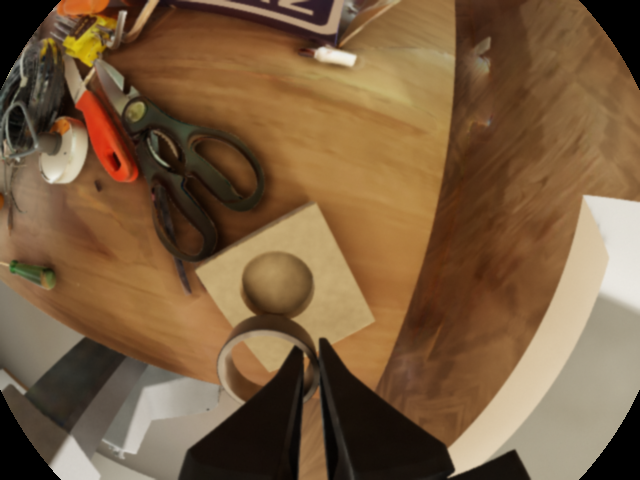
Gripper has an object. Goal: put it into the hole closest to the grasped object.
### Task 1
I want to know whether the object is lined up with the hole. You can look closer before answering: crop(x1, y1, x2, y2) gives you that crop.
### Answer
crop(150, 210, 370, 430)
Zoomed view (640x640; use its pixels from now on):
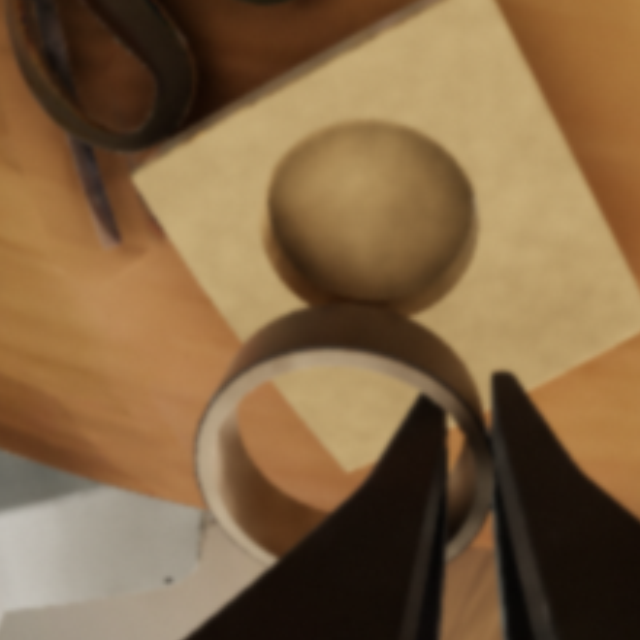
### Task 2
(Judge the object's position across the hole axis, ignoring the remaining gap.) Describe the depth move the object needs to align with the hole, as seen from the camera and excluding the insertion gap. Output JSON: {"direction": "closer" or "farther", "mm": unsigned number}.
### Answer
{"direction": "closer", "mm": 21}
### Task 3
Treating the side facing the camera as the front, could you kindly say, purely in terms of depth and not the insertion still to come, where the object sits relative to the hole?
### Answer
Behind it
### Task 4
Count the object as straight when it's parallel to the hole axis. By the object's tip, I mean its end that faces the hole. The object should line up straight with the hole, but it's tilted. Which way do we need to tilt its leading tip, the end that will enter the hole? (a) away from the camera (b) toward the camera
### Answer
b
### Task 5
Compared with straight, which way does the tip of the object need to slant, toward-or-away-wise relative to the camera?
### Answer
Toward the camera
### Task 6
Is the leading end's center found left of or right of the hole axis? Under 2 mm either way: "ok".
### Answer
ok
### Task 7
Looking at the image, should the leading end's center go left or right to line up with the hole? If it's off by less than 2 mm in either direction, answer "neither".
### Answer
neither
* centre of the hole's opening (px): (368, 227)
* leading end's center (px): (350, 424)
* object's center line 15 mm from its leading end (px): (344, 472)
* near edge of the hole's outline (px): (378, 119)
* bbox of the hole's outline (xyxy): [259, 119, 479, 323]
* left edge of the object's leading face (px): (219, 408)
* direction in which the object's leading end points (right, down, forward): [-0.13, -0.04, 0.99]
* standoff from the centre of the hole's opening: 38 mm
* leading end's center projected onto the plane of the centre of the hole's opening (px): (357, 316)
